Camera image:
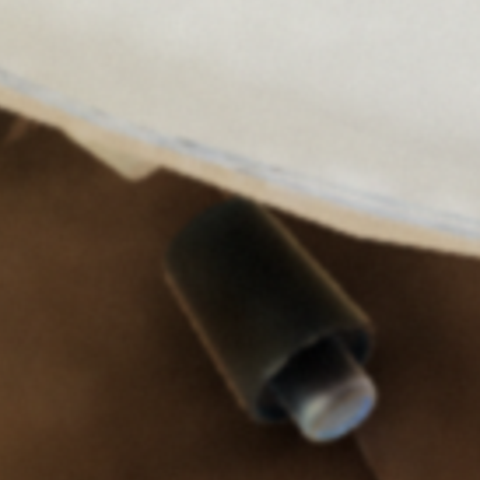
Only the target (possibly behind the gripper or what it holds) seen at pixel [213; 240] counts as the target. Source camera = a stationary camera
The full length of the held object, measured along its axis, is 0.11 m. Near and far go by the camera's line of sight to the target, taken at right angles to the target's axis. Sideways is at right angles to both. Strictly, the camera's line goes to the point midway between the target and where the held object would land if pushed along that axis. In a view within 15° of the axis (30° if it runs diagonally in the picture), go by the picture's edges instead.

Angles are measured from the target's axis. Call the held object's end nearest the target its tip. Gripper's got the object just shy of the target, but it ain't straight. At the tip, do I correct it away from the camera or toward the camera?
Toward
